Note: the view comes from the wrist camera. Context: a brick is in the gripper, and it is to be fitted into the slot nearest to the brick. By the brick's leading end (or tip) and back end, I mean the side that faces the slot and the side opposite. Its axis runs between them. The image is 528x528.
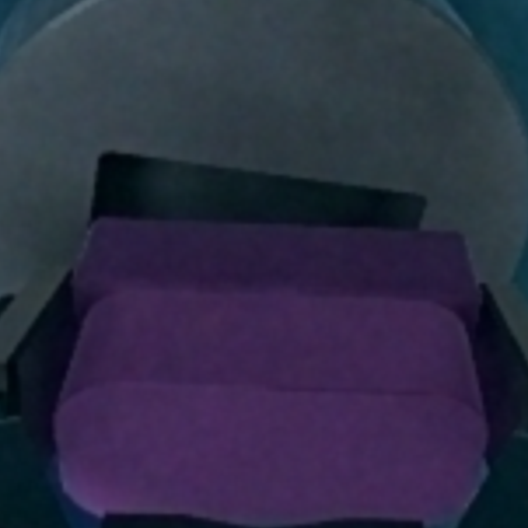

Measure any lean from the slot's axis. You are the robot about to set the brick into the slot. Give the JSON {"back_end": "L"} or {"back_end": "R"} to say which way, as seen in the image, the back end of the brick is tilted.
{"back_end": "L"}

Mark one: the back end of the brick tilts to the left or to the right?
left

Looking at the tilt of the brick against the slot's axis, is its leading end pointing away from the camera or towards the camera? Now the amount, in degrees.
away, 2°

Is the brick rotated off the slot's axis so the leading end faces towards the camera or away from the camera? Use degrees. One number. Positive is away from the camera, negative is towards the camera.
2

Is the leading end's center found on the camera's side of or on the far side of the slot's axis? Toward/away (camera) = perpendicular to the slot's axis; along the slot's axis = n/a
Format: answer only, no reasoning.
camera's side

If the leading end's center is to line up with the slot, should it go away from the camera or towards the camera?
away

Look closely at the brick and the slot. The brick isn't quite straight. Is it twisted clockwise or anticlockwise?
anticlockwise

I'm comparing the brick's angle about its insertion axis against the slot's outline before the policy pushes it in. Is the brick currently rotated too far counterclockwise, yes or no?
Yes.

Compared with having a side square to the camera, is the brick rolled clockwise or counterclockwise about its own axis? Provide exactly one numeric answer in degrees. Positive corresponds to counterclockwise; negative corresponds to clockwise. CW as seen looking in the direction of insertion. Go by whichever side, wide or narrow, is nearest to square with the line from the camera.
0
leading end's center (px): [278, 297]
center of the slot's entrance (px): [255, 242]
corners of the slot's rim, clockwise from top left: [99, 149], [430, 195], [384, 319], [79, 289]
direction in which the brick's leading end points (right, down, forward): [-0.02, -0.55, 0.84]
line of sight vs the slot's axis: 36°
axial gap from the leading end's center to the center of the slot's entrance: 20.9 mm
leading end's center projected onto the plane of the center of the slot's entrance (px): [266, 232]
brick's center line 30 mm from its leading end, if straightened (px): [301, 419]
